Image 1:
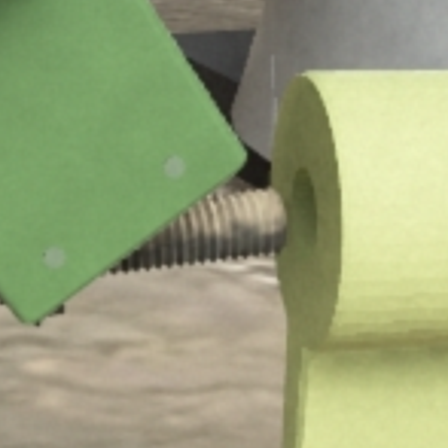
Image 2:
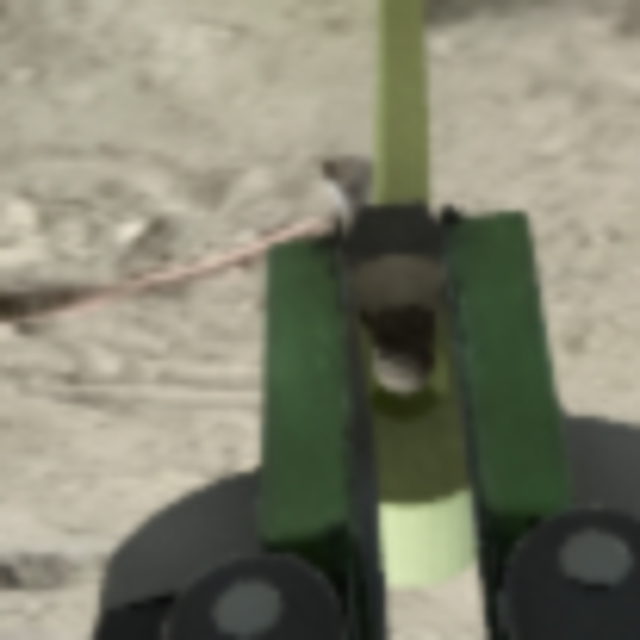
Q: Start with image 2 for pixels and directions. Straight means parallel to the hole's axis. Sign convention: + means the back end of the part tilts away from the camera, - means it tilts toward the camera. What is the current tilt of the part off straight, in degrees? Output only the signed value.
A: +5
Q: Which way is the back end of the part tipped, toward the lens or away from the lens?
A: Away from the lens
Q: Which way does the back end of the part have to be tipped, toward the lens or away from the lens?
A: Toward the lens
